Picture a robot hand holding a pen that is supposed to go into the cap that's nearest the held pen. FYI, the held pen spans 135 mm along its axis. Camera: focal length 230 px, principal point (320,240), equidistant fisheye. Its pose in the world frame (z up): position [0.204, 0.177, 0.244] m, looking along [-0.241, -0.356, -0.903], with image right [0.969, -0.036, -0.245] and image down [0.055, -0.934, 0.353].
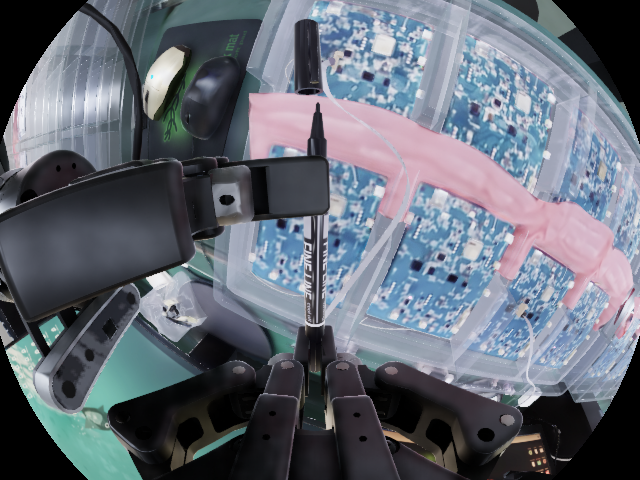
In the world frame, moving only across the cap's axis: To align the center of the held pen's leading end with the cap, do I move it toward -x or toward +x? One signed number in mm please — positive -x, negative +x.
3.1
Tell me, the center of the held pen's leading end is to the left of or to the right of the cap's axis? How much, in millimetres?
3.2 mm right
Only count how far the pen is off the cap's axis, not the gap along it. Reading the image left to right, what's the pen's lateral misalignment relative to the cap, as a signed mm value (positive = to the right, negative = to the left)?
+3.2 mm
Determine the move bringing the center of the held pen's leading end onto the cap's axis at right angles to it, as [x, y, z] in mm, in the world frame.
[-3.1, 0.0, 0.8]
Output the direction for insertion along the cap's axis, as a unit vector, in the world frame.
[0.00, 1.00, 0.00]
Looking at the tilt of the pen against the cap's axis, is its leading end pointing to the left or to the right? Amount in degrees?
3° right
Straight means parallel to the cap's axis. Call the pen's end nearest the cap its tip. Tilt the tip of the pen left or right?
Left
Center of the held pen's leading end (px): (317,102)
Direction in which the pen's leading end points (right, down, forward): [0.02, -0.94, -0.34]
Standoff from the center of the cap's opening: 4.5 mm
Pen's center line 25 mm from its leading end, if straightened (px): (320,166)
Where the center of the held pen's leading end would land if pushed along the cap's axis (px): (317,91)
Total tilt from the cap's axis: 3°
